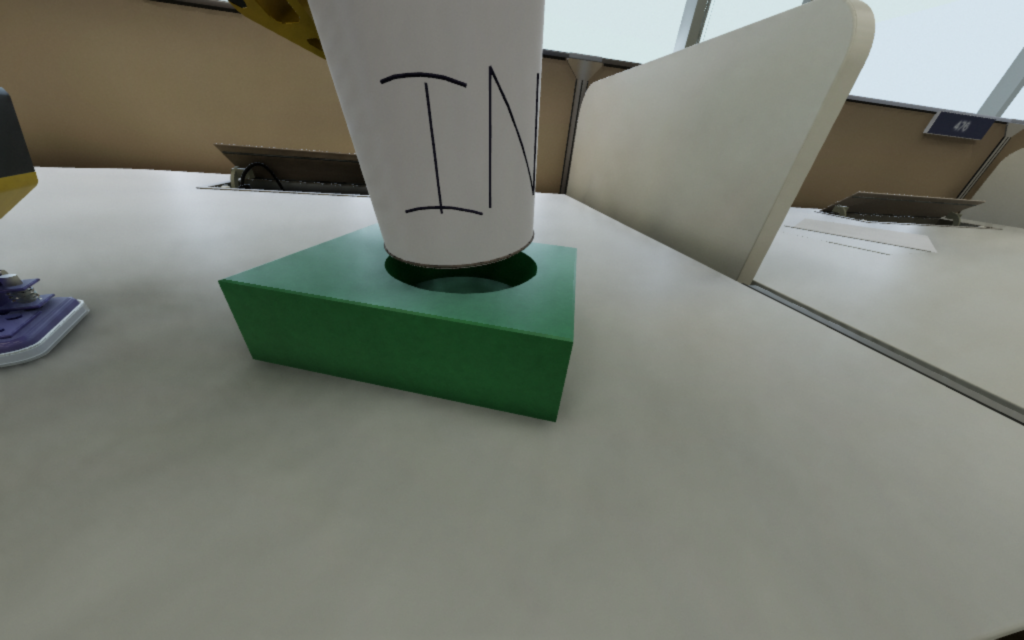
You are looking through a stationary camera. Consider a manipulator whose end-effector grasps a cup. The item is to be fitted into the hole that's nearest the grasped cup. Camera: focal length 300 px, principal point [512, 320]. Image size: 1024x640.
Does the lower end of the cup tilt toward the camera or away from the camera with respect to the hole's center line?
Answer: away

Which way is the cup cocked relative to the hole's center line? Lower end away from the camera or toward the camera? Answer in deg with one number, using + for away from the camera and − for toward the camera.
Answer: 5

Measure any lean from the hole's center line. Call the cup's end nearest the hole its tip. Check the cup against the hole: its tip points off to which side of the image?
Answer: Right

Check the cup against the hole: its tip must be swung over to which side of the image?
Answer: Left

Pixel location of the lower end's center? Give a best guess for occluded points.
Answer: [461, 237]

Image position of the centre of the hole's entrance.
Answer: [464, 261]

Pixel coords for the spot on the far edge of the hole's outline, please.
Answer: [463, 240]

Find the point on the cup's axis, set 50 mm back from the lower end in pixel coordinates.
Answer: [448, 130]

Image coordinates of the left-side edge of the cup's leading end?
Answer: [386, 242]

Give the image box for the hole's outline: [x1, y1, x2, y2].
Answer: [384, 239, 536, 293]

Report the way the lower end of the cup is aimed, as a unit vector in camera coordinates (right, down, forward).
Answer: [0.02, 0.80, 0.60]

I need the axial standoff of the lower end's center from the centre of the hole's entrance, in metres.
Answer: 0.0135 m

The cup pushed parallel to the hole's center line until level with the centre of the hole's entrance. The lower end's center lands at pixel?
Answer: [461, 261]

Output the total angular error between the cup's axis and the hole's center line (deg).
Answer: 8 degrees
